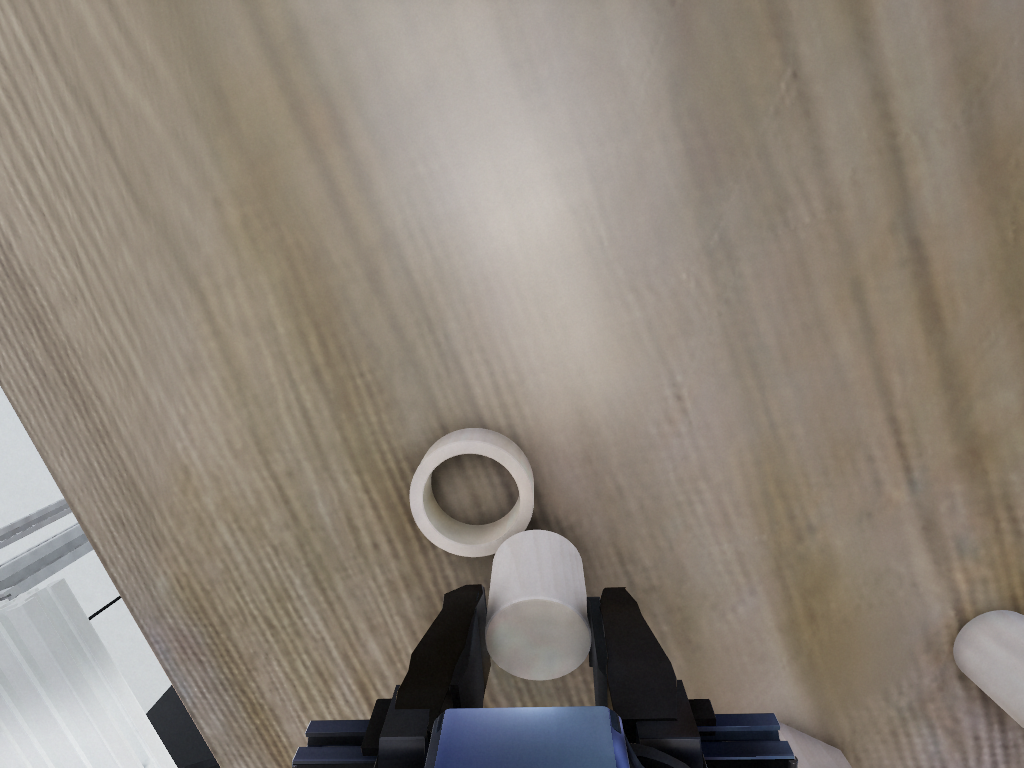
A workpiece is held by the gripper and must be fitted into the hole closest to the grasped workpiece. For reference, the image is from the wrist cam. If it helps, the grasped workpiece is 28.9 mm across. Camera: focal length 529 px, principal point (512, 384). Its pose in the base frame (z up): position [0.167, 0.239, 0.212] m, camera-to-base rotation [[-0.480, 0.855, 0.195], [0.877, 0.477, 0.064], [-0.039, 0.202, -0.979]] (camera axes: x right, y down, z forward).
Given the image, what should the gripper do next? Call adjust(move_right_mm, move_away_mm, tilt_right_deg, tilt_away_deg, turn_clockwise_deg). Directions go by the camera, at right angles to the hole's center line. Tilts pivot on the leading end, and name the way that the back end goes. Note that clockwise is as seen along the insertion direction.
adjust(-23.7, -17.6, -1, -8, 0)
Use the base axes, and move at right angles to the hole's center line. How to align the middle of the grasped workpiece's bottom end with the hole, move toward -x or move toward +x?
-x
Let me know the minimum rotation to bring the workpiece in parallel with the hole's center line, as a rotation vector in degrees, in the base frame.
[3, -7, 0]
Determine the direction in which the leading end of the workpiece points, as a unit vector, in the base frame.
[-0.12, -0.06, -0.99]
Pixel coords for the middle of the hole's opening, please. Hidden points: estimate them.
(471, 500)
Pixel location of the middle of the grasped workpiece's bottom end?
(537, 567)
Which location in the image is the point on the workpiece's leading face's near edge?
(542, 529)
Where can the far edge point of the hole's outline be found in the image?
(466, 545)
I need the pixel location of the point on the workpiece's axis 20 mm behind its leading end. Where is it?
(537, 613)
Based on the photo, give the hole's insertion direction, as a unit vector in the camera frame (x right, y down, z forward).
[0.04, -0.20, 0.98]
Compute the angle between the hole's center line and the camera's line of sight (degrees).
25.0°
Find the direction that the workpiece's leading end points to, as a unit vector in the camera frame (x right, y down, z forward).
[0.04, -0.33, 0.94]
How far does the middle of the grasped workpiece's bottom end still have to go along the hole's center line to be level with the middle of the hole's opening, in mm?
5.9 mm
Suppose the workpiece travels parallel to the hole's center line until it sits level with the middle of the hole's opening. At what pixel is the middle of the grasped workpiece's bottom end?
(537, 558)
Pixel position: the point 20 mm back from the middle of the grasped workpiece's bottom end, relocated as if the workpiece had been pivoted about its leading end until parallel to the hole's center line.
(538, 605)
